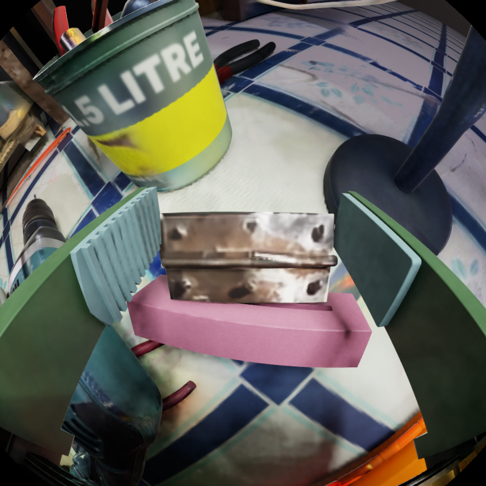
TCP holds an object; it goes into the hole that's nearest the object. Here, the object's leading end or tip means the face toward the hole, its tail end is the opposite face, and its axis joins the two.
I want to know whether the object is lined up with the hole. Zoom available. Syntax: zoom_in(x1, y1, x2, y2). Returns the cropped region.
zoom_in(150, 180, 420, 450)
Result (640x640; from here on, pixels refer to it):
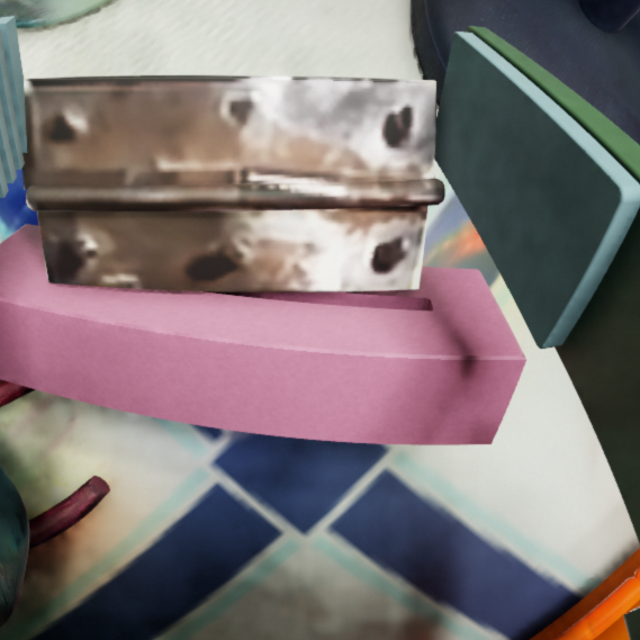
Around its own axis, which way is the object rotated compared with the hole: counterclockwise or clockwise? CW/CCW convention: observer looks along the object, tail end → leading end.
Counterclockwise
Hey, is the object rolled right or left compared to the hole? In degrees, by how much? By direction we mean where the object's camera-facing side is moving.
Right, 10°
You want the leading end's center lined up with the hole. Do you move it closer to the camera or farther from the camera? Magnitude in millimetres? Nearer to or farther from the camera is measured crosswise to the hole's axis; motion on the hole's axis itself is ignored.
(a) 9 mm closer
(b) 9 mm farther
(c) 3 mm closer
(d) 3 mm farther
d
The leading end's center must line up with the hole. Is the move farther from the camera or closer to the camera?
Farther
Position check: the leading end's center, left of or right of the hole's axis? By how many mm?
0 mm
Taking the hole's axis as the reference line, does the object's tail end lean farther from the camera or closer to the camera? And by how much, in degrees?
Farther, 1°
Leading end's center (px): (235, 292)
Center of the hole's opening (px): (236, 288)
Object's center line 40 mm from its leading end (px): (244, 71)
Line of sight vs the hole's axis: 59°
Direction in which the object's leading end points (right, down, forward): [-0.03, 0.97, 0.25]
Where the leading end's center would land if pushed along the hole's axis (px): (235, 296)
